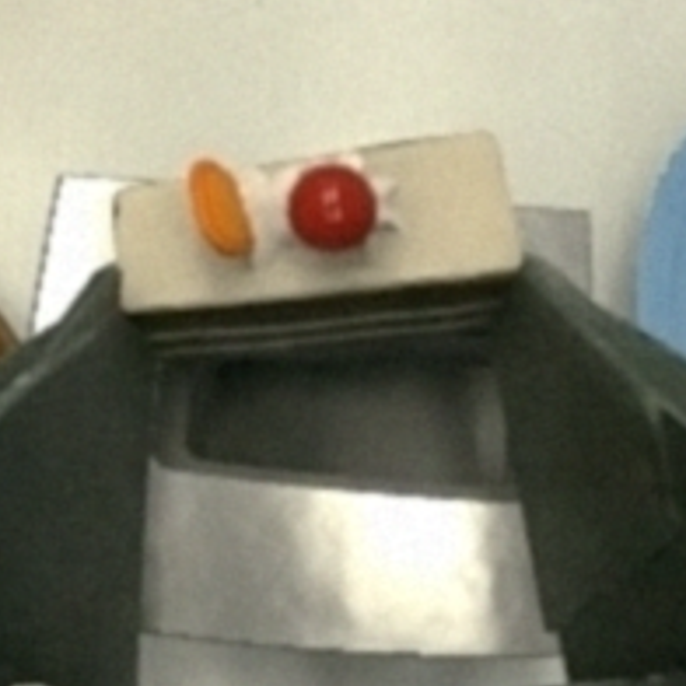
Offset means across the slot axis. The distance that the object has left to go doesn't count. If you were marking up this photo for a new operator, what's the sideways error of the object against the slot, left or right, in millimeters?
Left, 9.9 mm

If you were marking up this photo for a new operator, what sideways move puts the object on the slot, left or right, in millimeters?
Right, 9.9 mm

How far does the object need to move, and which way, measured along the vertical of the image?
22.1 mm toward the bottom

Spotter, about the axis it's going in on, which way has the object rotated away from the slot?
Counterclockwise

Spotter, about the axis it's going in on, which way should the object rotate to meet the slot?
Clockwise

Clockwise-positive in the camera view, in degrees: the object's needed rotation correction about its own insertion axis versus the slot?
12°
